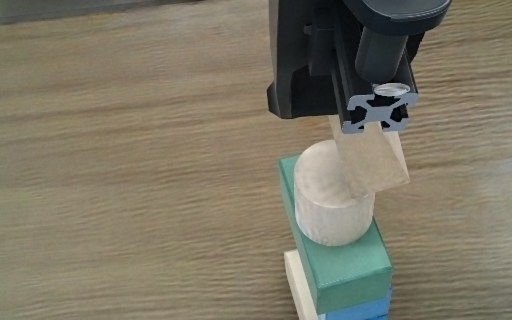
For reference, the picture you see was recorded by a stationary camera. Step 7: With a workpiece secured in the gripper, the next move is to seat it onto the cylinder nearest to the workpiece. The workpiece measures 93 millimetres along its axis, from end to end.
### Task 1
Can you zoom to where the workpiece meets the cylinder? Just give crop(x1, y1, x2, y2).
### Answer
crop(270, 30, 510, 270)
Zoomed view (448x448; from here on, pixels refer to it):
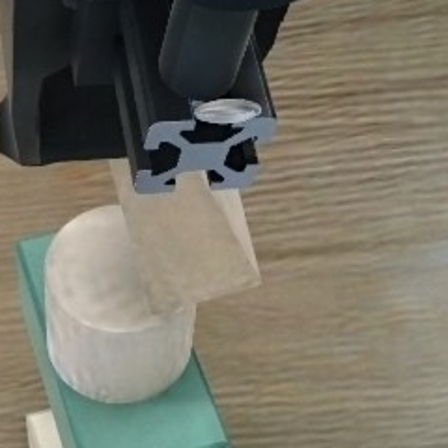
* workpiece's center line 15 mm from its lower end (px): (172, 200)
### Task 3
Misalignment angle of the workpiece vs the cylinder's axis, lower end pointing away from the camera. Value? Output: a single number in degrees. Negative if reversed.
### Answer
7
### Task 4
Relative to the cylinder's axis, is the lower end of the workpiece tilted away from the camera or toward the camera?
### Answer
away
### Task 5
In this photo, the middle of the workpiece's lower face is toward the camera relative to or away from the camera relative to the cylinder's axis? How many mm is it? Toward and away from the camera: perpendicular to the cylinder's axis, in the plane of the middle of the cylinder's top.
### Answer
away, 3 mm
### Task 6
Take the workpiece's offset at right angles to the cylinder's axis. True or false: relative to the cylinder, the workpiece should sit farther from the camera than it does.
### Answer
False
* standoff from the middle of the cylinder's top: 6 mm
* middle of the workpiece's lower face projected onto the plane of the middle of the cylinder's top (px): (186, 256)
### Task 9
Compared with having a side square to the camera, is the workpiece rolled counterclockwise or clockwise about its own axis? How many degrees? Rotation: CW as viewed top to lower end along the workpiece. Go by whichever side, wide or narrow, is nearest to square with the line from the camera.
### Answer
clockwise, 9 degrees
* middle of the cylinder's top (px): (121, 263)
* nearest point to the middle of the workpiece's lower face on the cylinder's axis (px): (122, 246)
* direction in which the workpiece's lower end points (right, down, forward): [0.35, 0.45, 0.82]
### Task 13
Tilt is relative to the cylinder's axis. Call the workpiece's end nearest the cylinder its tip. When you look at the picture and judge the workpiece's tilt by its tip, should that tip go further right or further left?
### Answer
The tip should go further left.
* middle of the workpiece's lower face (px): (188, 238)
